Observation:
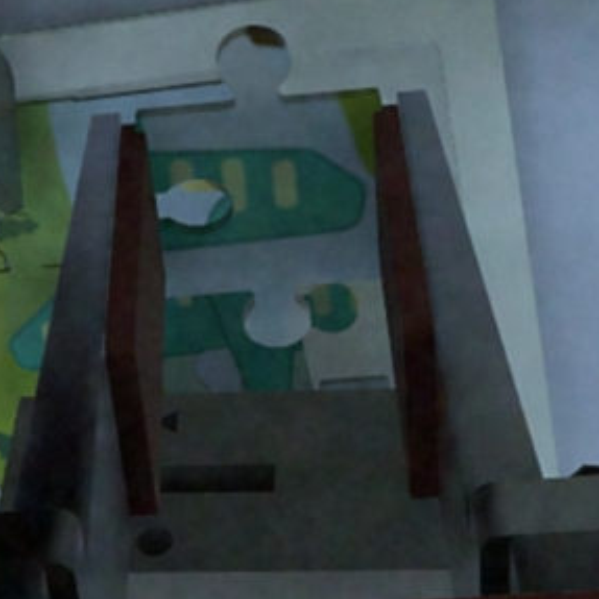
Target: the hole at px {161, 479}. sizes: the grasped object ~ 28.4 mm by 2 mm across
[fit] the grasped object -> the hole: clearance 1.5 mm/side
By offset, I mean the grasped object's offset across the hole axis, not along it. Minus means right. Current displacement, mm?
-18.3 mm
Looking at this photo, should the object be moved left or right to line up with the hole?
It should be moved left.
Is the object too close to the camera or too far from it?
Too close
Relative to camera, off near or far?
Near
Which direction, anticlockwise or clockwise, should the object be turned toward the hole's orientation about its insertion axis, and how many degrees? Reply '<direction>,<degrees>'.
clockwise,6
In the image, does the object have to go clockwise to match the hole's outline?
Yes.
